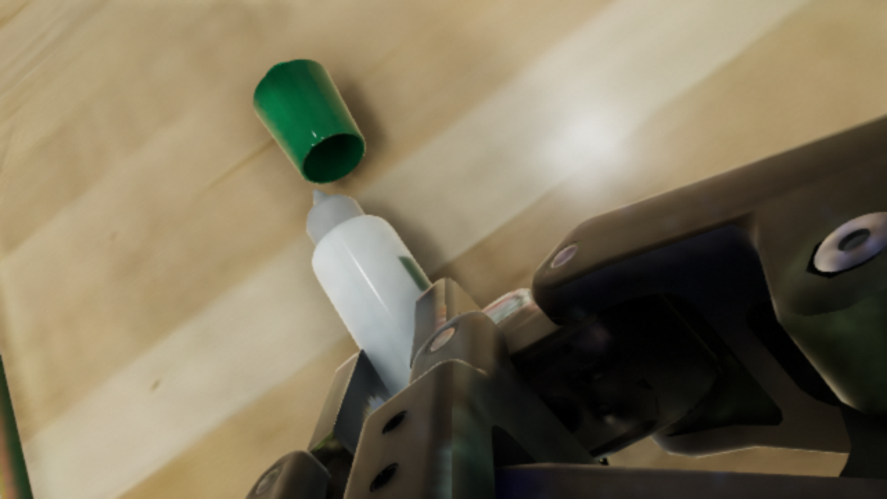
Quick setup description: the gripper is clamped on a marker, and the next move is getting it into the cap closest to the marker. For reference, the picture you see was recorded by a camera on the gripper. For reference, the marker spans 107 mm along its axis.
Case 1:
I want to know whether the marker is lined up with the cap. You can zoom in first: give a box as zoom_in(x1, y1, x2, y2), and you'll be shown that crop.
zoom_in(160, 90, 440, 370)
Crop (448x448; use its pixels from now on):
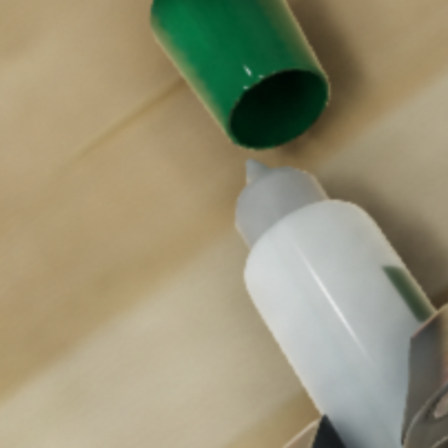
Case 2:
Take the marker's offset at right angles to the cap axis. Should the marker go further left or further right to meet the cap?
right
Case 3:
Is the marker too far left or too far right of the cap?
left
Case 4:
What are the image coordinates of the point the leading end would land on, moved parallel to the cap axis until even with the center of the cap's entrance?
[235, 137]
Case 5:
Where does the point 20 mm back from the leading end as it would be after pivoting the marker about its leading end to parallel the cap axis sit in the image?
[318, 276]
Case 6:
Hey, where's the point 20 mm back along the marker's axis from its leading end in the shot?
[322, 274]
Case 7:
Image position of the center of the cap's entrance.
[278, 109]
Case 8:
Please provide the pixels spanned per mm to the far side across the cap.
4.8
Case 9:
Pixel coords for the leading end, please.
[249, 161]
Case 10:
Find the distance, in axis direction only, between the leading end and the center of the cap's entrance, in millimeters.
4.6
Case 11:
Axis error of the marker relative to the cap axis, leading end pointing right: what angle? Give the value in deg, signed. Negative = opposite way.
-2
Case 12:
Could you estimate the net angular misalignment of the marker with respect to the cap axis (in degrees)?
2
